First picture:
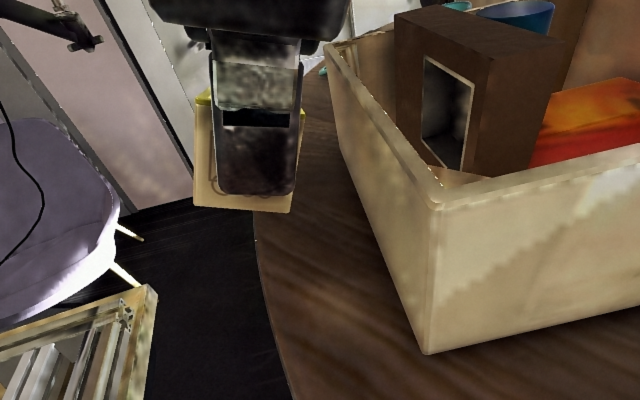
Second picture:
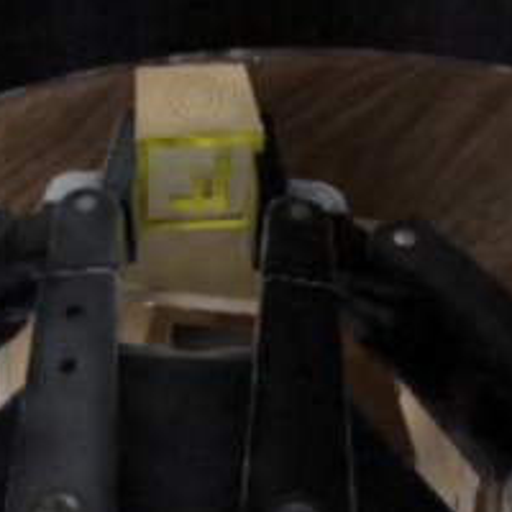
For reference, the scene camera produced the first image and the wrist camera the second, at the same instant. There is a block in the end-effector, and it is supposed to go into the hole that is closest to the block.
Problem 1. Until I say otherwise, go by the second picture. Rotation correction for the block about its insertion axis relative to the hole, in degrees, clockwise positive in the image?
+12
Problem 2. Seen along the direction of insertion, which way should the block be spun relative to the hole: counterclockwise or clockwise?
It should be spun clockwise.
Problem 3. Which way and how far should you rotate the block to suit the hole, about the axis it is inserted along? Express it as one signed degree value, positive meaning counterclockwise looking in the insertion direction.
-12°
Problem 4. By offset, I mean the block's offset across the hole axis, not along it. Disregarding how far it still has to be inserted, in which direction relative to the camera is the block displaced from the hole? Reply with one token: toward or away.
toward
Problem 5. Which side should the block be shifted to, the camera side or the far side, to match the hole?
The far side, 5.0 mm.
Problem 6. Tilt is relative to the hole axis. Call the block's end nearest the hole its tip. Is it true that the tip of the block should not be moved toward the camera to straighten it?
No
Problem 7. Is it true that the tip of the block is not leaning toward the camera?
Yes
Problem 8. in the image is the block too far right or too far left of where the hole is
too far left
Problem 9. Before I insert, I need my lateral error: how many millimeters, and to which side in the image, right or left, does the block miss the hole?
9.3 mm, left
